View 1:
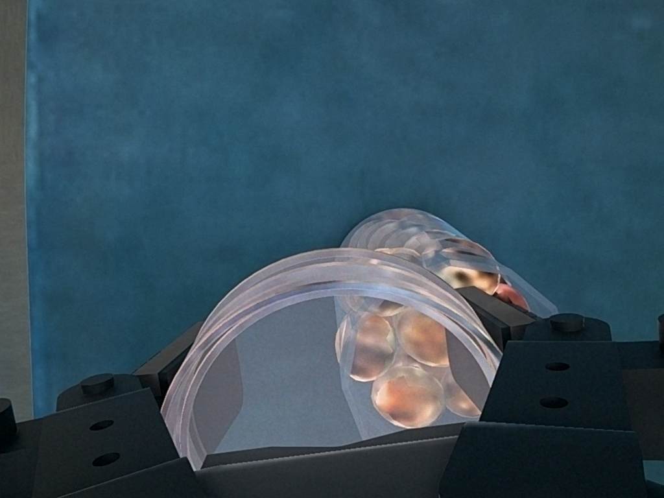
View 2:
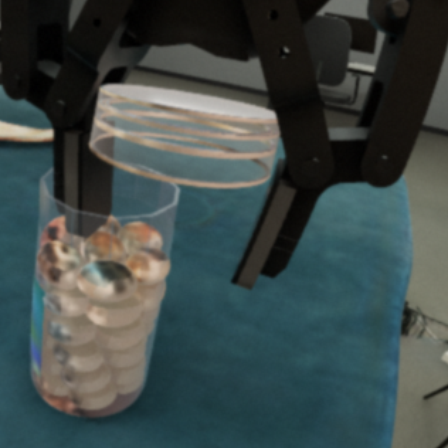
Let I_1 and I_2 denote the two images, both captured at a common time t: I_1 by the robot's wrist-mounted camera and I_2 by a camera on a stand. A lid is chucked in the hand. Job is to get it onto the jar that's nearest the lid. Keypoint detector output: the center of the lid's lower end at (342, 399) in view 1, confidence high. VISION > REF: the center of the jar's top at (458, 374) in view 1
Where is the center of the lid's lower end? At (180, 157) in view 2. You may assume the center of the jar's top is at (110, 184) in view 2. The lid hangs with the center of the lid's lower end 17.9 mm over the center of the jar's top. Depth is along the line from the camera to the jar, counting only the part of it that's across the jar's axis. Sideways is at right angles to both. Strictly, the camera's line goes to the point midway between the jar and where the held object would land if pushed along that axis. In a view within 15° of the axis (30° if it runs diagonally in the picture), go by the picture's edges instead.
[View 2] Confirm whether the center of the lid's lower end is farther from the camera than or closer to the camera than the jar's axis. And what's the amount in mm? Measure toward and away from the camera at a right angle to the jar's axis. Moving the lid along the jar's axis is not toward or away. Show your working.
View 2: leading end at (180, 157), jar at (110, 184)
View 1: leading end at (342, 399), jar at (458, 374)
Let g be the gap along the axis, d the offset away from view 2's camera, and s the offset to the right in view 2
s ≈ 21.1 mm
In view 2 it looks 10.0 mm out along the axis: 0.91 g + 0.41 d - 0.03 s = 10.0
In view 1 it looks -7.4 mm out along the axis: 0.41 g + 0.9 d - 0.12 s = -7.4
Solving: g = 17.8 mm, d = -13.5 mm
Answer: Closer, 13.5 mm
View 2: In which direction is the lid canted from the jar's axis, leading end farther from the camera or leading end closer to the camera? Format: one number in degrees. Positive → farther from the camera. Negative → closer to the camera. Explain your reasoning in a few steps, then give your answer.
Leading end at (180, 157)
10 mm back along its center line: (185, 125)
If it were straight, that would be at (184, 125)
The difference has a component of 0.9 px farther from the camera
At about 0.91 px/mm, that's 0.9 / 0.91 = 1.0 mm
Its back end leans asin(1.0 / 10) = 6° that way, so its leading end points closer to the camera
Answer: -6
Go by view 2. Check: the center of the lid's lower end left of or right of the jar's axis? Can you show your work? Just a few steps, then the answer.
Leading end at (180, 157), jar at (110, 184)
Gap along the axis ≈ 17.9 mm
Pushed straight on, it lands at (172, 210)
Its miss has a component of 64.1 px right
Scale that way ≈ 3.03 px/mm
Offset = 64.1 / 3.03 = 21.2 mm
Answer: Right
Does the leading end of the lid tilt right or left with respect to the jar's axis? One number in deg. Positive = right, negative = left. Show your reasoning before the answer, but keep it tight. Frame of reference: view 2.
Leading end at (180, 157)
10 mm back along its center line: (185, 125)
If it were straight, that would be at (184, 125)
The difference has a component of 1.3 px right
At about 3.37 px/mm, that's 1.3 / 3.37 = 0.4 mm
Its back end leans asin(0.4 / 10) = 2° that way, so its leading end points left
Answer: -2
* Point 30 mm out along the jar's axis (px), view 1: (506, 443)
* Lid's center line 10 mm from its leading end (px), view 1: (345, 430)
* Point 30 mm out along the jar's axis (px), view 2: (118, 100)
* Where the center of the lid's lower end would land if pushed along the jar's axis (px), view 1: (339, 364)
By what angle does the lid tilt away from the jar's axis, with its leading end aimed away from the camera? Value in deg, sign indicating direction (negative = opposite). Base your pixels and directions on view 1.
-6
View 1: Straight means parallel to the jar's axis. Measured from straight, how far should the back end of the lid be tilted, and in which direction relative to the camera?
6°, toward the camera
